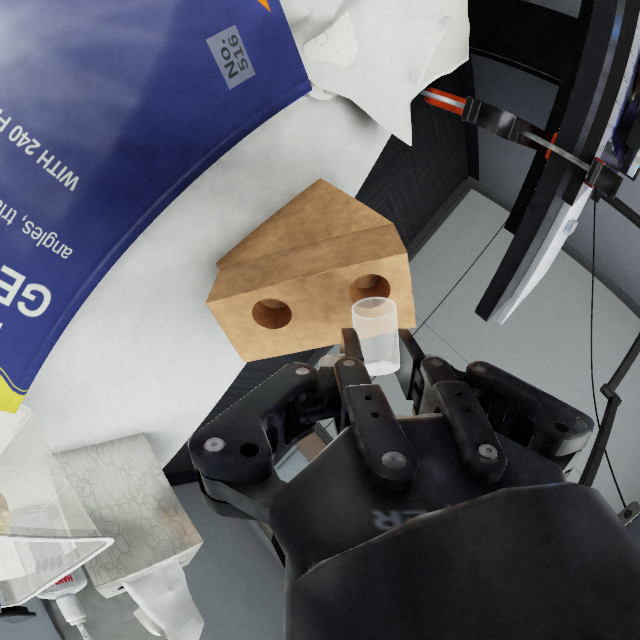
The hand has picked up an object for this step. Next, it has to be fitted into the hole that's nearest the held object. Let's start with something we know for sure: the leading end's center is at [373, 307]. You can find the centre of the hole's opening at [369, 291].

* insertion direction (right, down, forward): [-0.01, -0.66, 0.75]

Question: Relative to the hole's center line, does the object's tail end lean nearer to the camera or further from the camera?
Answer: further

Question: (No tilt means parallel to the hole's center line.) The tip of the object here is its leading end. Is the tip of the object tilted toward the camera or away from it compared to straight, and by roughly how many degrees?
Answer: Toward the camera, 21°

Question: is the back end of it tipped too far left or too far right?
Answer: left

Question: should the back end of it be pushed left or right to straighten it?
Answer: right
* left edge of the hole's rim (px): [348, 296]
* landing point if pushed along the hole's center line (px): [369, 288]
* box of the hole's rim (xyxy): [348, 273, 390, 308]
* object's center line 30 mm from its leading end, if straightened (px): [382, 348]
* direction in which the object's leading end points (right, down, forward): [0.01, -0.89, 0.45]
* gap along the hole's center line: 17.5 mm
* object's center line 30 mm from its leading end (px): [377, 361]
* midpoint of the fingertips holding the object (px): [373, 344]
